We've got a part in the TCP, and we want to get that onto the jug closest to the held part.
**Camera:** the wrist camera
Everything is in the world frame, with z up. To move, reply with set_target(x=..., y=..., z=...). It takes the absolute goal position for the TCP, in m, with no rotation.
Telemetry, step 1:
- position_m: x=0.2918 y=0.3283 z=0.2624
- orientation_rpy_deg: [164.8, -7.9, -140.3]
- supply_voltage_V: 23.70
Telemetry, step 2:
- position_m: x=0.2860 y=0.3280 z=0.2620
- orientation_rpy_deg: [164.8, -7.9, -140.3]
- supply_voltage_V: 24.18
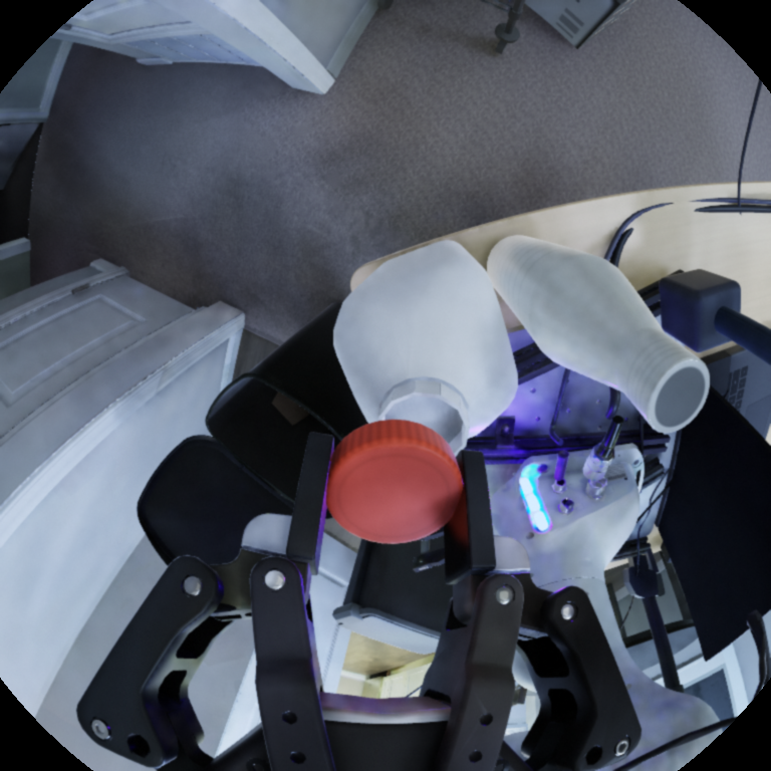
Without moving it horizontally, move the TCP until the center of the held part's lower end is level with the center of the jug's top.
set_target(x=0.2860, y=0.3280, z=0.2393)
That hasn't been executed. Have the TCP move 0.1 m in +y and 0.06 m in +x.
set_target(x=0.3460, y=0.4280, z=0.2620)
